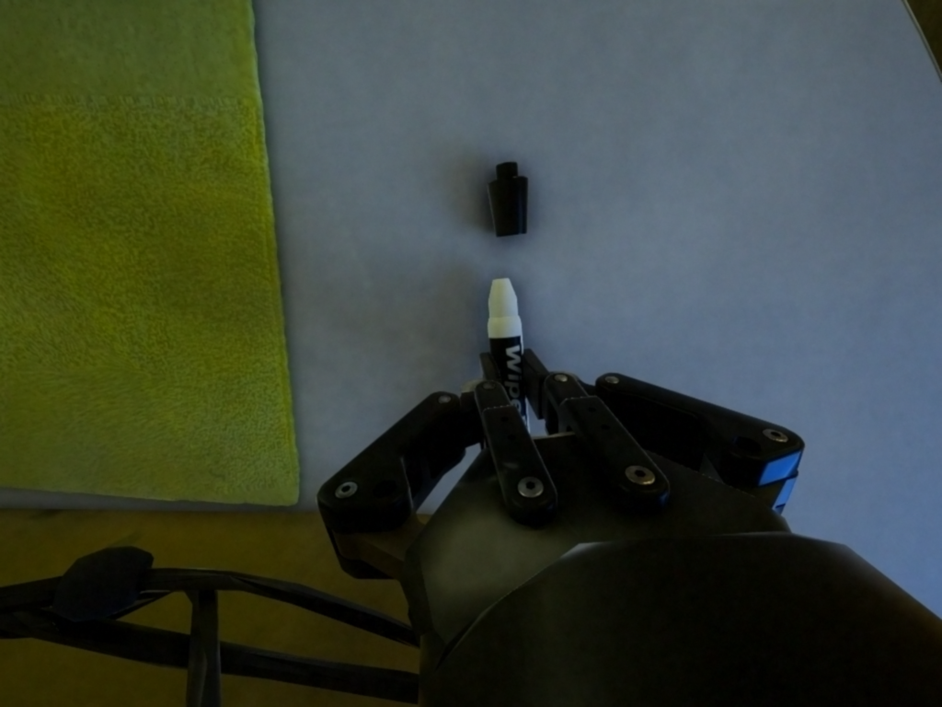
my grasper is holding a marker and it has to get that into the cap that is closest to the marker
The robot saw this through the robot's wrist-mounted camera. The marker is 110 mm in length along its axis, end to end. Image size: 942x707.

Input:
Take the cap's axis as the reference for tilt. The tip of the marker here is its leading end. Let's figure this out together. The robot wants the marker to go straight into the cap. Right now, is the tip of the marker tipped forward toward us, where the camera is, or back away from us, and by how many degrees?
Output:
Back away from us, 12 degrees.

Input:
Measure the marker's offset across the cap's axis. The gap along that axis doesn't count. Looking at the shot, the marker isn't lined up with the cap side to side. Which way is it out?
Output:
Left

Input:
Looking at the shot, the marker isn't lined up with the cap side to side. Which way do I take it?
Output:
Right

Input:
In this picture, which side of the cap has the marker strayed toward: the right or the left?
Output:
It has strayed toward the left.
